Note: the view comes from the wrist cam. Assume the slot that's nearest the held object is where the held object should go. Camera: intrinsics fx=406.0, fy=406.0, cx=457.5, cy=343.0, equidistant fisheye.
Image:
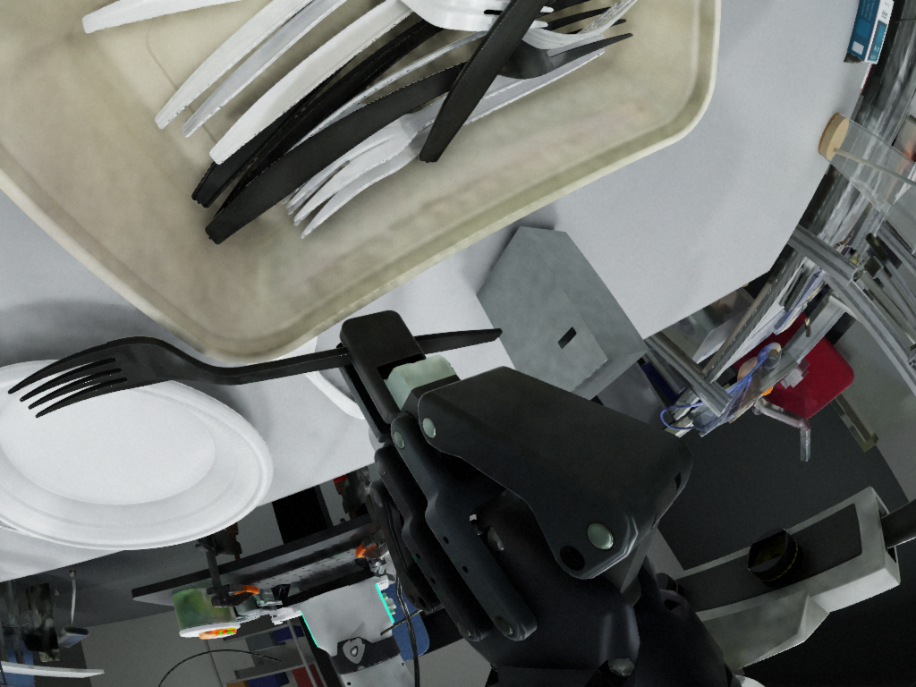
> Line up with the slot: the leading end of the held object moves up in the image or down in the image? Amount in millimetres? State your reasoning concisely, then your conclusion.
Leading end at (499, 334), slot at (567, 338)
Gap along the axis ≈ 35.0 mm
Pushed straight in, it lands at (556, 328)
Its miss has a component of 11.3 px up in the image
Scale that way ≈ 2.15 px/mm
Offset = 11.3 / 2.15 = 5.3 mm
Answer: Down, 5.3 mm
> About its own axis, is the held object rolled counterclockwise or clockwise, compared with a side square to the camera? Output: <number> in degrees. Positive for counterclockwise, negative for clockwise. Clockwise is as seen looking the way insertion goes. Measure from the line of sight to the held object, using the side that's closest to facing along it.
25
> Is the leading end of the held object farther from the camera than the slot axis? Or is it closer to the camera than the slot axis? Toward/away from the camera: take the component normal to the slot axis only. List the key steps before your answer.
Leading end at (499, 334), slot at (567, 338)
Gap along the axis ≈ 35.0 mm
Pushed straight in, it lands at (556, 328)
Its miss has a component of 9.1 px farther from the camera
Scale that way ≈ 1.56 px/mm
Offset = 9.1 / 1.56 = 5.8 mm
Answer: Farther
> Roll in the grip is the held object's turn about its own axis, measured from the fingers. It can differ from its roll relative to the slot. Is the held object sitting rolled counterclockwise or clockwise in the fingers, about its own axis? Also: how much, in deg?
Clockwise, 8°
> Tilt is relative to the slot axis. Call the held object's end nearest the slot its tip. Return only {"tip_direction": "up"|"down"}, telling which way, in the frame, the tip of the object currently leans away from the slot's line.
{"tip_direction": "up"}
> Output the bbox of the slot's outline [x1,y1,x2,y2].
[557, 326, 577, 349]
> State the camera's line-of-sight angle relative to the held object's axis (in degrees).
51°
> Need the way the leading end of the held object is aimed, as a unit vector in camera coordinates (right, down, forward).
[0.83, -0.14, 0.54]
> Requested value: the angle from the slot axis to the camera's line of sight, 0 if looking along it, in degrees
42°
